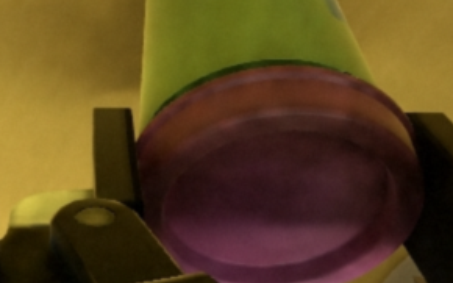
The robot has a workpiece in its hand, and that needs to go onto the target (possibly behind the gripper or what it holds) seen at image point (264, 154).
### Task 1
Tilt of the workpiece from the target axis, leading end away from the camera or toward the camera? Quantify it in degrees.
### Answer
1.1° away
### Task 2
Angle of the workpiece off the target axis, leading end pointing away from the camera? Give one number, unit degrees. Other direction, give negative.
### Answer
1.1
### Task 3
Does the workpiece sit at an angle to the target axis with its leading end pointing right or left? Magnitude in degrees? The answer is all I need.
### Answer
0.9° left
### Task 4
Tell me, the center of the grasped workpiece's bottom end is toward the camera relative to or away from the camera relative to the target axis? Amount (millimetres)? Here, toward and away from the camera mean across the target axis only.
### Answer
2 mm toward
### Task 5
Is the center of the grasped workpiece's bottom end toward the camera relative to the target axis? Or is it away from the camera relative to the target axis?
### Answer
toward
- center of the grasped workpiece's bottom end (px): [268, 174]
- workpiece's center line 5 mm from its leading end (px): [273, 195]
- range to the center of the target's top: 17.2 cm
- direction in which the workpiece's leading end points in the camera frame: [0.02, -0.65, 0.76]
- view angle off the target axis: 47.4°
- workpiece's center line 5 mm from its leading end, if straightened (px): [273, 196]
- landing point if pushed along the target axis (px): [263, 147]
